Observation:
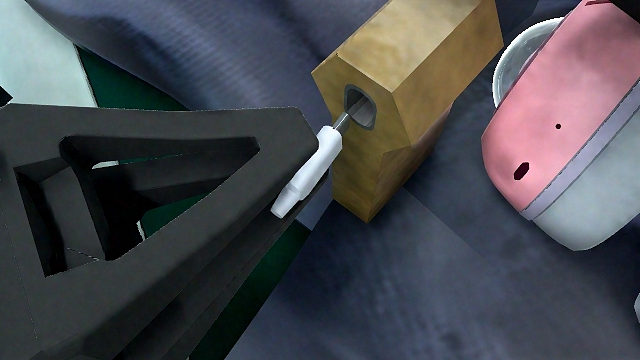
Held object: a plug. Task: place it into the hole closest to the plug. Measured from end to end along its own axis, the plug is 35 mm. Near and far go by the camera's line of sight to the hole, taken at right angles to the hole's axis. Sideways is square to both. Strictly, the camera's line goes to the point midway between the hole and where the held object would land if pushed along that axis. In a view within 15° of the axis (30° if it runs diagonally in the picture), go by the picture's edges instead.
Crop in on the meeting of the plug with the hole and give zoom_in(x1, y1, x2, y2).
zoom_in(210, 30, 440, 260)
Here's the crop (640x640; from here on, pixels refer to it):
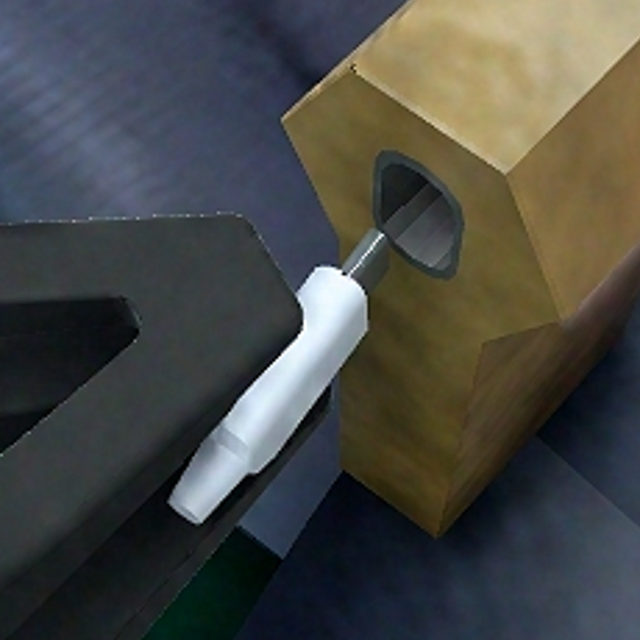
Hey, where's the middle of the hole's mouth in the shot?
(416, 217)
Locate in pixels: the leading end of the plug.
(379, 250)
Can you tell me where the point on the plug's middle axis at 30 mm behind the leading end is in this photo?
(211, 475)
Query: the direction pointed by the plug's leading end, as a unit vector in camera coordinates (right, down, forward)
[0.57, -0.77, 0.29]
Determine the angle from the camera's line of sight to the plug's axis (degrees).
66 degrees
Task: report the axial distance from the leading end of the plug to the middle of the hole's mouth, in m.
0.003 m
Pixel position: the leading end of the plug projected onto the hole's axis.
(398, 235)
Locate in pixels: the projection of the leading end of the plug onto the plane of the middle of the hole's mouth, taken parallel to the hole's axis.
(396, 233)
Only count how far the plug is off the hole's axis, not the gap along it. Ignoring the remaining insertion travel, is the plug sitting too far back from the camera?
Yes.
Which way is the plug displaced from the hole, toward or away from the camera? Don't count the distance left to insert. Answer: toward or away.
away
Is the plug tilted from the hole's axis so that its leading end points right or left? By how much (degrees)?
Left, 8 degrees
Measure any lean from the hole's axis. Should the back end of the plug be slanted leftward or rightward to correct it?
It should be slanted leftward.
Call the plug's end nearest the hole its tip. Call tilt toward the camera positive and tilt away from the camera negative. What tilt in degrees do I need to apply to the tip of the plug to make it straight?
-2°
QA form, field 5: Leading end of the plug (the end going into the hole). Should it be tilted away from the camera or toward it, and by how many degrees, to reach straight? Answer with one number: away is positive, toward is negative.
2°
